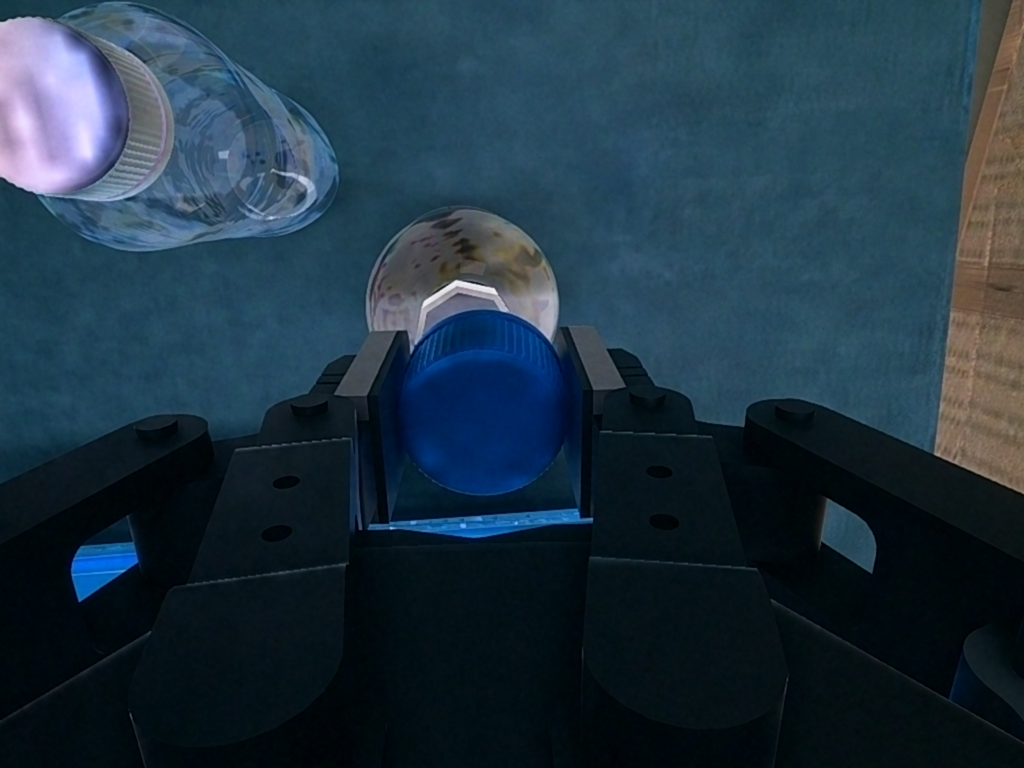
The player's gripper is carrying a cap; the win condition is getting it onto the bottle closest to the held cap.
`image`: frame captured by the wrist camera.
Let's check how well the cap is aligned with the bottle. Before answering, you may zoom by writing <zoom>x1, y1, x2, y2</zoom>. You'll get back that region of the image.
<zoom>360, 220, 610, 470</zoom>
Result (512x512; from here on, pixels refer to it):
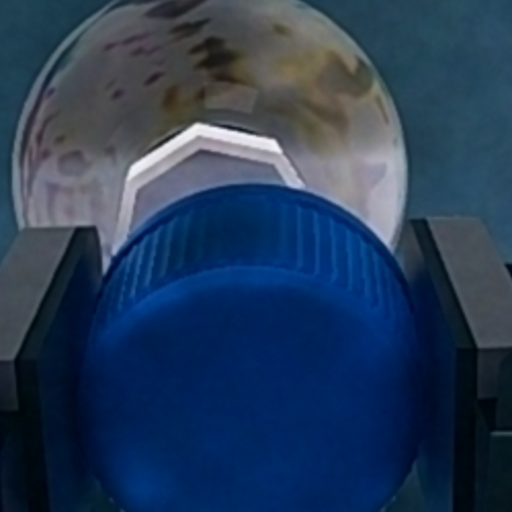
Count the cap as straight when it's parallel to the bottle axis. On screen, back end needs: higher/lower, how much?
Higher, 12.2°
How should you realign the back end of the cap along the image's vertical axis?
Tilt it up
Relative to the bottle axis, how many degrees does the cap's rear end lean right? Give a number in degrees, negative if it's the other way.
-3.4
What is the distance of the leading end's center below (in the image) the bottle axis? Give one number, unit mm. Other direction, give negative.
3.5
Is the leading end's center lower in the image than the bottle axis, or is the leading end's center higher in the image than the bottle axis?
Lower
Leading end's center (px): (255, 333)
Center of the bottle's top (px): (219, 244)
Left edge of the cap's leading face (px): (93, 332)
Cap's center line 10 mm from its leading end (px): (253, 381)
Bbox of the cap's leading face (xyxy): [93, 182, 414, 471]
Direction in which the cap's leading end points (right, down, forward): [-0.02, -0.43, 0.90]
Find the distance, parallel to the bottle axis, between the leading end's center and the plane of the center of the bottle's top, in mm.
Can't tell exactly when looking along the axis: roughly 22 to 39 mm. A look from the side would settle it.
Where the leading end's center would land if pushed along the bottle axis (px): (244, 273)
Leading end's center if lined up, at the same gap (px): (224, 298)
